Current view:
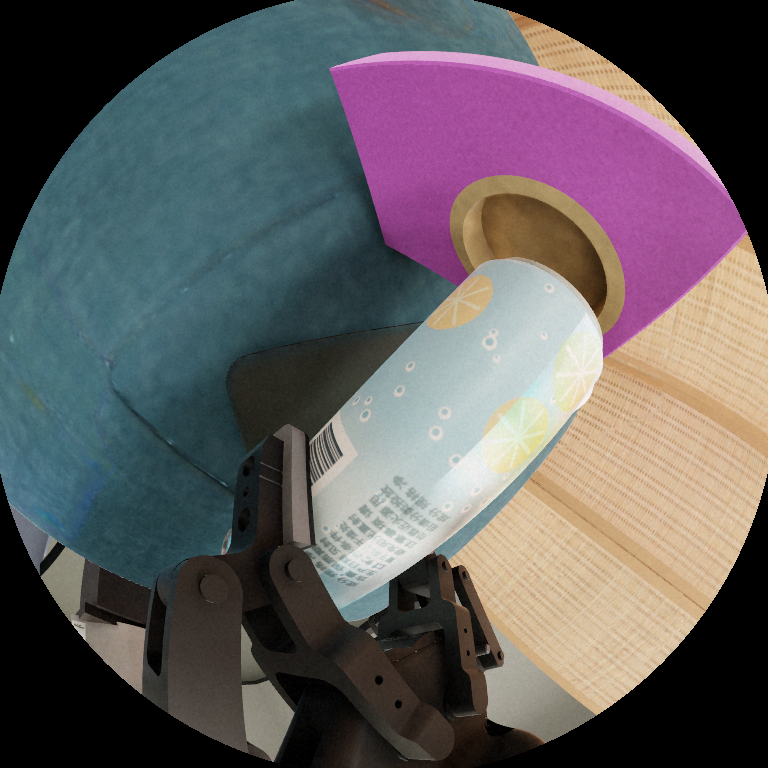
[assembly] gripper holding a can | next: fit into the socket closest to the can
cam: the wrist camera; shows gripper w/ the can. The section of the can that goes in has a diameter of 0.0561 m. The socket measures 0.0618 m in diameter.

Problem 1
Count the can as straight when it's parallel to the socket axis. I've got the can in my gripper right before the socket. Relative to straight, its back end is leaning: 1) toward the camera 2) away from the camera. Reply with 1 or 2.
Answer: 2

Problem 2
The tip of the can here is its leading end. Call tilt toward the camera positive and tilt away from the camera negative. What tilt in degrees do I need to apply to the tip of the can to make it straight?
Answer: -8°

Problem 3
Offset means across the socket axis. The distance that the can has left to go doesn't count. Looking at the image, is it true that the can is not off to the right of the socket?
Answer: No

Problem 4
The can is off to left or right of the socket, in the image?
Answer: Right

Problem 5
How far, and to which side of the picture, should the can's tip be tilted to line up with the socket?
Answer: 4° to the left

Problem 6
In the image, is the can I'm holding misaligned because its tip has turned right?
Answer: Yes
